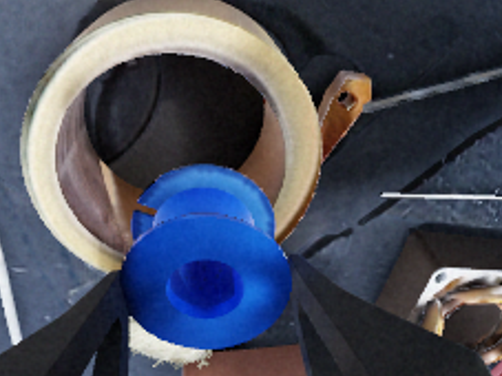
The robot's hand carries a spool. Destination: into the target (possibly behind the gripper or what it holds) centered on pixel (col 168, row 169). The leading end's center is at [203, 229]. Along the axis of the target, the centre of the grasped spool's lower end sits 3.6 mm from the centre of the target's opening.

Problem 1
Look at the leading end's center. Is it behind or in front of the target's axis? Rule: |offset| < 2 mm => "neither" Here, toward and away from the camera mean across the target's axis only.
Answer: behind

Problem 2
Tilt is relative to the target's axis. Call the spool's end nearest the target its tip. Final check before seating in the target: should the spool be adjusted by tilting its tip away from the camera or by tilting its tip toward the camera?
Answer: It should be adjusted by tilting its tip 3° toward the camera.

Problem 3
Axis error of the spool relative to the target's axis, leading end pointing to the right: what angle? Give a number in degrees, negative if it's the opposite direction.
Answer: +1

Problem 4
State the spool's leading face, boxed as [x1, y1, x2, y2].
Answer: [131, 163, 274, 284]

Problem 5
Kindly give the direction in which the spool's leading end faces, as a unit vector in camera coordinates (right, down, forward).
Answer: [-0.08, -0.33, 0.94]

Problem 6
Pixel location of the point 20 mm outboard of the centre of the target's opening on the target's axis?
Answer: [166, 200]

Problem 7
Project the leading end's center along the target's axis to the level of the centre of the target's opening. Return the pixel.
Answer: [203, 223]
